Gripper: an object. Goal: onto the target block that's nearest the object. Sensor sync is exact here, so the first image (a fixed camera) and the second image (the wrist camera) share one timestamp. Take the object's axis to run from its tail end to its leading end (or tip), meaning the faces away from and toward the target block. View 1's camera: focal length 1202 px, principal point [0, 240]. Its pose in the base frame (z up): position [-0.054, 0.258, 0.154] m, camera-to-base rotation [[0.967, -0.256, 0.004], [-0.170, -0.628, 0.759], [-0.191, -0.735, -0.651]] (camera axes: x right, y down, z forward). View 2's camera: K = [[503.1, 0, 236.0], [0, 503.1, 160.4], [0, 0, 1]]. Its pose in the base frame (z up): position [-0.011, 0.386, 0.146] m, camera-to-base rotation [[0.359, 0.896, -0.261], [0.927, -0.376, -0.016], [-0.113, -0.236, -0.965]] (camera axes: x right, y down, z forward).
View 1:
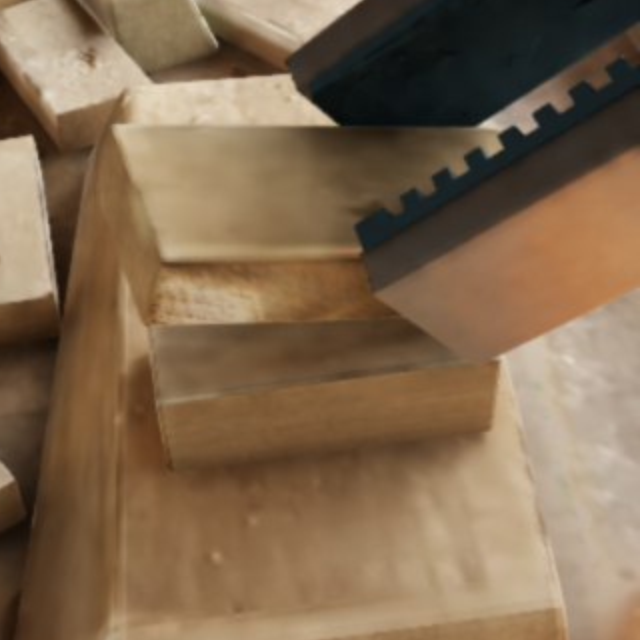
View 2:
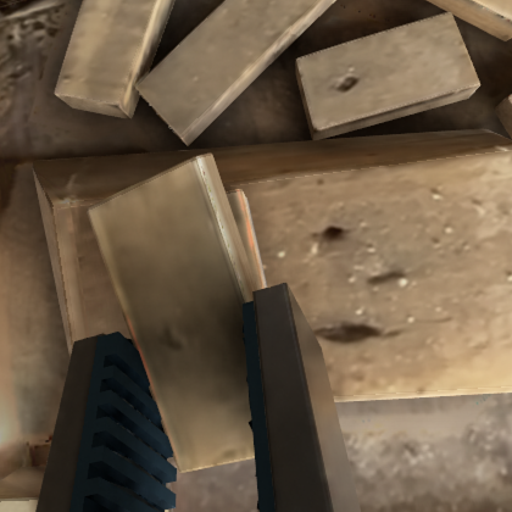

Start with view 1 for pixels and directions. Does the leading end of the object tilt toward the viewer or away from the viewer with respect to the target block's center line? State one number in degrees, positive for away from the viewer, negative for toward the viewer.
5
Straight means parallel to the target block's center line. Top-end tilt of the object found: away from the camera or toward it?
The top end is tilted 5° toward the camera.
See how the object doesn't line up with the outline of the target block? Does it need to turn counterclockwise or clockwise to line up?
clockwise
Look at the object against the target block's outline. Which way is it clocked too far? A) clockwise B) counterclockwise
B
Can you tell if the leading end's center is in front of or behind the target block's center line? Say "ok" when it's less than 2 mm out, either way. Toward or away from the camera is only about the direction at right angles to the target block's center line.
ok
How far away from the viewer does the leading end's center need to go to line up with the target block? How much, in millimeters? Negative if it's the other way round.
-1
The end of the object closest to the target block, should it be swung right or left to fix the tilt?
It should be swung right.
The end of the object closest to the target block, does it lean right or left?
It leans left.
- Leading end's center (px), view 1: [308, 254]
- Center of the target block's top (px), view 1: [308, 314]
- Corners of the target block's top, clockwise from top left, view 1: [135, 276], [449, 228], [509, 358], [155, 407]
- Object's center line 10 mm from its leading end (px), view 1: [332, 201]
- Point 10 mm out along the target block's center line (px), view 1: [306, 260]
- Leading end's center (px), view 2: [202, 296]
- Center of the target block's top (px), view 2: [209, 294]
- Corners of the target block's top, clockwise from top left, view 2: [138, 209], [242, 184], [287, 389], [172, 413]
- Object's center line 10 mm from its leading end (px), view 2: [189, 315]
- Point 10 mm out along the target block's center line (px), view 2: [200, 295]
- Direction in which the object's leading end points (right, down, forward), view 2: [0.17, -0.07, 0.98]
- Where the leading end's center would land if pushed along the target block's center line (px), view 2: [211, 295]
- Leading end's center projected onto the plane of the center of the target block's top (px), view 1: [310, 311]
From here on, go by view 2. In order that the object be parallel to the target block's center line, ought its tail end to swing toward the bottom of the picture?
No
